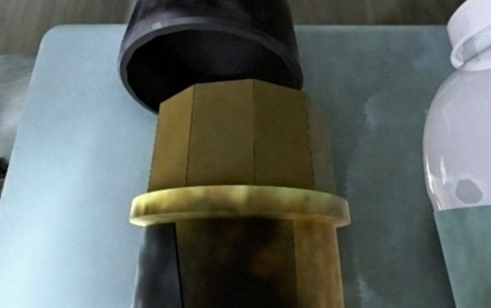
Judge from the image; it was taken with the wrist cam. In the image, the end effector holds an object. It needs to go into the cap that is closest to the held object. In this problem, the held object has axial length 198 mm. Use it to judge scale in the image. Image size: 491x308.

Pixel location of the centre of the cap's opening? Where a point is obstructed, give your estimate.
(213, 93)
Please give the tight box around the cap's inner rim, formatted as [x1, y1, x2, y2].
[126, 31, 294, 128]
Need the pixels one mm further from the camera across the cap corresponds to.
1.9
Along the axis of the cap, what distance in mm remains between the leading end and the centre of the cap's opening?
11.7 mm
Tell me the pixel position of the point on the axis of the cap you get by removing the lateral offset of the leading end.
(211, 129)
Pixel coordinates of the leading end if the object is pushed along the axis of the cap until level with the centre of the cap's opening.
(242, 94)
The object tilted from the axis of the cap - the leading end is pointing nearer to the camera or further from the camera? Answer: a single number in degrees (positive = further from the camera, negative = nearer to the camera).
1
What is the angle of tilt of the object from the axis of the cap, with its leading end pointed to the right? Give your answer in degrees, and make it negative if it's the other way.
-1
